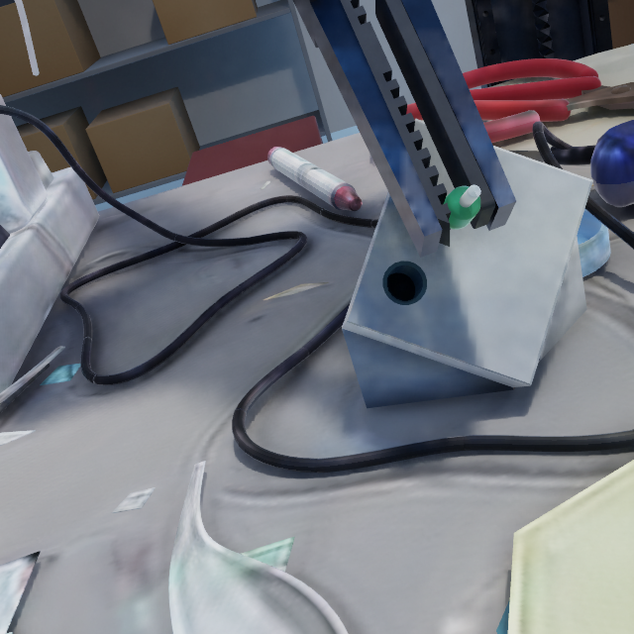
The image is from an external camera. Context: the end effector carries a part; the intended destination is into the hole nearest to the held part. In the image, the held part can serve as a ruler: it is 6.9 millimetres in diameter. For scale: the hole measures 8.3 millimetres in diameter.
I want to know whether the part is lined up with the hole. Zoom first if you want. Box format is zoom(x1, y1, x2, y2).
zoom(330, 140, 530, 340)
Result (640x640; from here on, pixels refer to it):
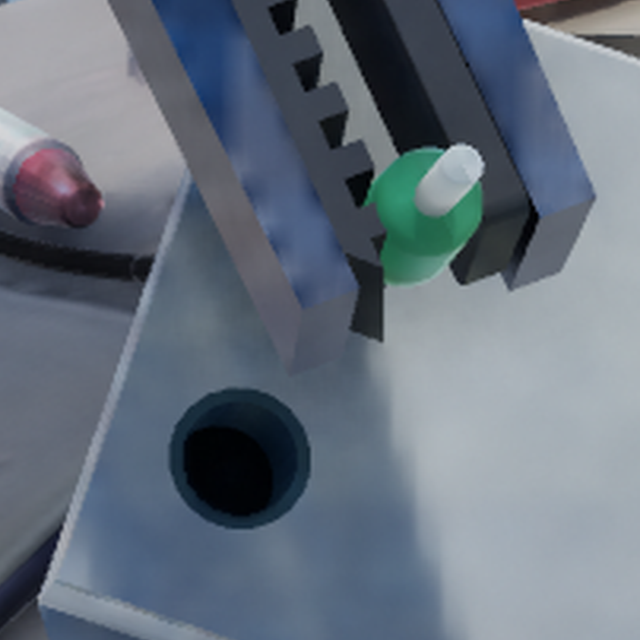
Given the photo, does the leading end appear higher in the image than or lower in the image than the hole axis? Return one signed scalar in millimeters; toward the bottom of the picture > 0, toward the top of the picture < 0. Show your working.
Leading end at x=400, y=234, hole at x=240, y=458
Gap along the axis ≈ 26.0 mm
Pushed straight in, it lands at x=319, y=325
Its miss has a component of 133.3 px toward the top of the picture
Scale that way ≈ 13.59 px/mm
Offset = 133.3 / 13.59 = 9.8 mm
=> -9.8
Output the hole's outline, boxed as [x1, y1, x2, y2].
[182, 401, 297, 515]
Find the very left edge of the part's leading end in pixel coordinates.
x=344, y=234
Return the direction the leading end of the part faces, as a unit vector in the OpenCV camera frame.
[-0.03, 0.10, 0.99]
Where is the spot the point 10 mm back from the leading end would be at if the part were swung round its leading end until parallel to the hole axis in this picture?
x=438, y=190
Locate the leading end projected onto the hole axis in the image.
x=308, y=388
